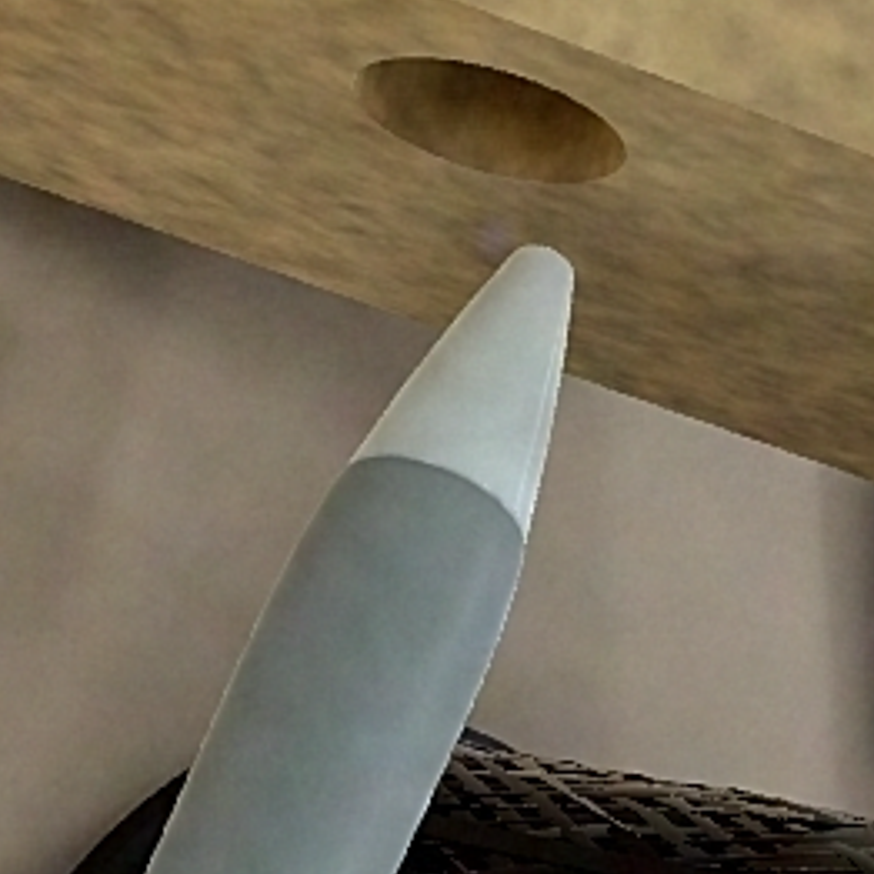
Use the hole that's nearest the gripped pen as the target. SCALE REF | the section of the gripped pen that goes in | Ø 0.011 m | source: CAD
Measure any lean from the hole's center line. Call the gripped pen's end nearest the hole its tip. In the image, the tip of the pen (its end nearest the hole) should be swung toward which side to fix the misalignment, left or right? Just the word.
left

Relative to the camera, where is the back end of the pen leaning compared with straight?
Toward the camera

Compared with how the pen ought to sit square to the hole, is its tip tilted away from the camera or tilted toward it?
Away from the camera

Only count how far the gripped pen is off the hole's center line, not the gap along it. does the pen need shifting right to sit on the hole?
no

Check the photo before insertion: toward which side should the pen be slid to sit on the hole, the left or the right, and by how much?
The left, 4.8 mm

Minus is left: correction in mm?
-4.8 mm

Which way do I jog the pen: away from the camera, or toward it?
toward
